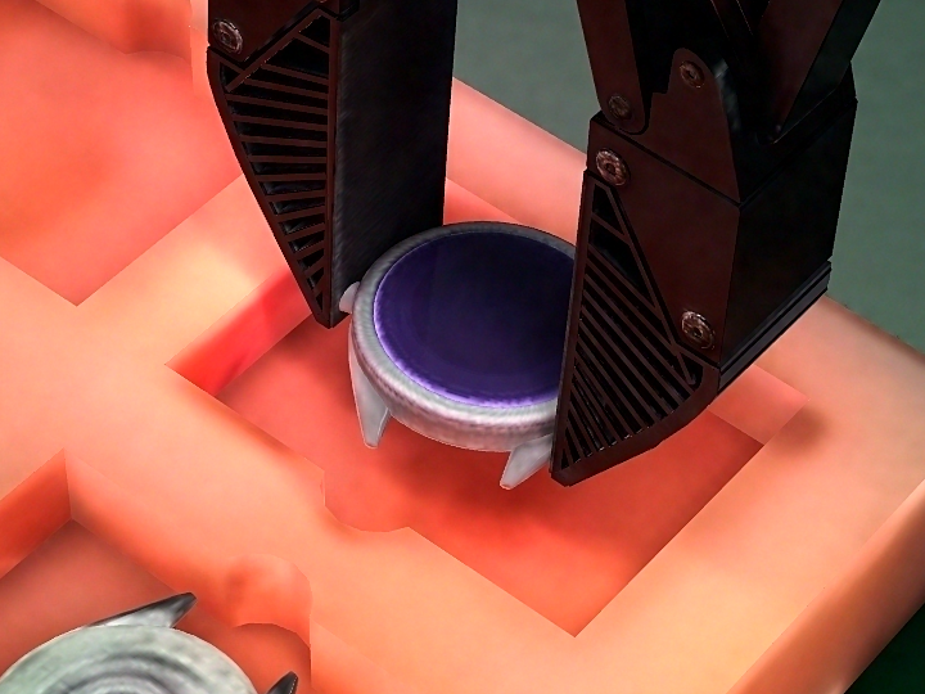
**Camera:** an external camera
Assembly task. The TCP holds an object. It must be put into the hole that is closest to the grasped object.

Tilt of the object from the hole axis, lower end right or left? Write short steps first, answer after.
Lower end at [488, 361]
10 mm back along its center line: [493, 315]
If it were straight, that would be at [489, 314]
The difference has a component of 4.2 px right
At about 6.76 px/mm, that's 4.2 / 6.76 = 0.6 mm
Its rear end leans asin(0.6 / 10) = 3° that way, so its lower end points left
Answer: left
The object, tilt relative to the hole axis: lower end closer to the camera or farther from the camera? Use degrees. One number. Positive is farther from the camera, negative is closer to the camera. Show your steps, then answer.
Lower end at [488, 361]
10 mm back along its center line: [493, 315]
If it were straight, that would be at [489, 314]
The difference has a component of 1.0 px closer to the camera
At about 4.83 px/mm, that's 1.0 / 4.83 = 0.2 mm
Its rear end leans asin(0.2 / 10) = 1° that way, so its lower end points farther from the camera
Answer: 1
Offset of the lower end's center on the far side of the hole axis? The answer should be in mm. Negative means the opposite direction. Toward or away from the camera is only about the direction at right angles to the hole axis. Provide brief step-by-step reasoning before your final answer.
Lower end at [488, 361], hole at [486, 382]
Gap along the axis ≈ 3.5 mm
Pushed straight in, it lands at [487, 377]
Its miss has a component of 5.0 px farther from the camera
Scale that way ≈ 4.83 px/mm
Offset = 5.0 / 4.83 = 1.0 mm
Answer: 1.0
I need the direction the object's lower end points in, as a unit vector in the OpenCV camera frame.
[-0.08, 0.68, 0.73]
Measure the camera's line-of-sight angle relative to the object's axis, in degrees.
42°
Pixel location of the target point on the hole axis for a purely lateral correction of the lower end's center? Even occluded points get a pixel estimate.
[487, 366]
